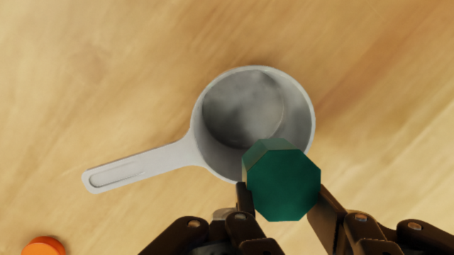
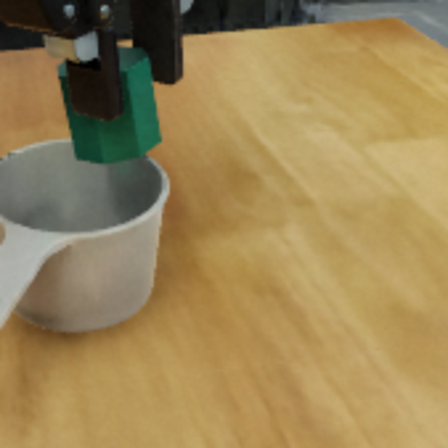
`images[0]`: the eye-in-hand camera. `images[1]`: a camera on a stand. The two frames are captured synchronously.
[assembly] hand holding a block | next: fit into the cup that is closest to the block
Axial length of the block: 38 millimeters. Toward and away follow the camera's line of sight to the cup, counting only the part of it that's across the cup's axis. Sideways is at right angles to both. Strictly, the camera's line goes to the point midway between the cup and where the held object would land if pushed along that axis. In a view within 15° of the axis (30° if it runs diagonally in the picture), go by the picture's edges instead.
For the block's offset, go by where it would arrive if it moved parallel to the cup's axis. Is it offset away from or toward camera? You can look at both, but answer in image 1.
Away

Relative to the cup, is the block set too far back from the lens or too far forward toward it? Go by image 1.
Too far back from the lens, 20 mm.

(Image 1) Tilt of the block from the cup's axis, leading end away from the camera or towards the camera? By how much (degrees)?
Away, 10°

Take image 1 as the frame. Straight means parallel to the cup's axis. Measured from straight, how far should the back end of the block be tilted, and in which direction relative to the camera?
10°, away from the camera

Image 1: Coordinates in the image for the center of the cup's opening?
(253, 129)

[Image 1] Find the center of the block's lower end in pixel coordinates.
(271, 167)

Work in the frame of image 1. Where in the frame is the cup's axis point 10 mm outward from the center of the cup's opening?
(255, 133)

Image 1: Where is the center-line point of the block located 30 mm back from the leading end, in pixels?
(280, 181)

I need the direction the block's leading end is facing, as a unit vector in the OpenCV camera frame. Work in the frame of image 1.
[-0.02, -0.11, 0.99]

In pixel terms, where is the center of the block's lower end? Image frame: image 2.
(116, 144)

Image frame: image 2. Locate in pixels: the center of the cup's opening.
(73, 182)

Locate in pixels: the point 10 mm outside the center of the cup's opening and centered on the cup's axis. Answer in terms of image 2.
(72, 163)

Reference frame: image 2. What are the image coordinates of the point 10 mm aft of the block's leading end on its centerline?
(113, 123)

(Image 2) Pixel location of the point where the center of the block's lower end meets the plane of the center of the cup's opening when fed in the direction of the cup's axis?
(117, 187)

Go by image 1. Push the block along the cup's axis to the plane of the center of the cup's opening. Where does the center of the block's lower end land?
(265, 154)

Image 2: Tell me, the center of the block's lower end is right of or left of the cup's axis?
Right
